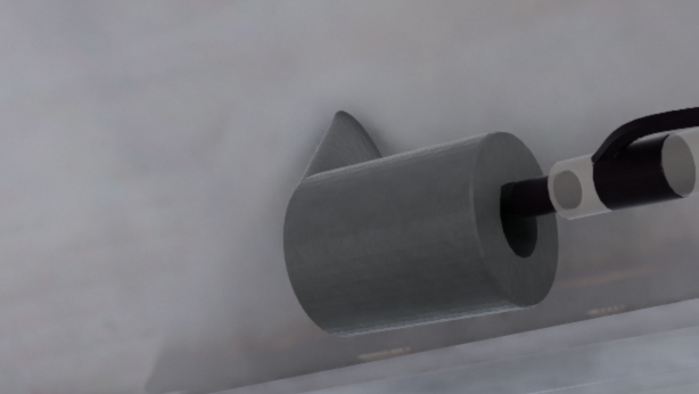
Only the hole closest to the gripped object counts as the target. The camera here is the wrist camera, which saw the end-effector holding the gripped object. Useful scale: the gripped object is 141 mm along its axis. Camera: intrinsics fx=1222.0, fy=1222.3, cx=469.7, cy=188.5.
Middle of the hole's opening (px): (518, 218)
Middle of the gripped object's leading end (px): (522, 200)
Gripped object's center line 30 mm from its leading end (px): (659, 170)
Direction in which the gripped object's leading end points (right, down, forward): [-0.75, 0.18, 0.64]
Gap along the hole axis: 3.3 mm
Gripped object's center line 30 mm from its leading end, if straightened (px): (673, 168)
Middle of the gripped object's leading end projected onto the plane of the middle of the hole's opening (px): (507, 203)
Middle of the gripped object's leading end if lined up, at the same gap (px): (533, 215)

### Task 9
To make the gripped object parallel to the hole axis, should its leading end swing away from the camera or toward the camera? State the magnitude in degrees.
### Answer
Toward, 11°

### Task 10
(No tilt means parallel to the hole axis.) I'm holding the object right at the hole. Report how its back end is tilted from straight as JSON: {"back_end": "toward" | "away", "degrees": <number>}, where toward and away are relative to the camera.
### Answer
{"back_end": "toward", "degrees": 11}

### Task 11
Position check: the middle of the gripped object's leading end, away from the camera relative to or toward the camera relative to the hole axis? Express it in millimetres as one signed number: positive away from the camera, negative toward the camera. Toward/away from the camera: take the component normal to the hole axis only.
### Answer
-3.2
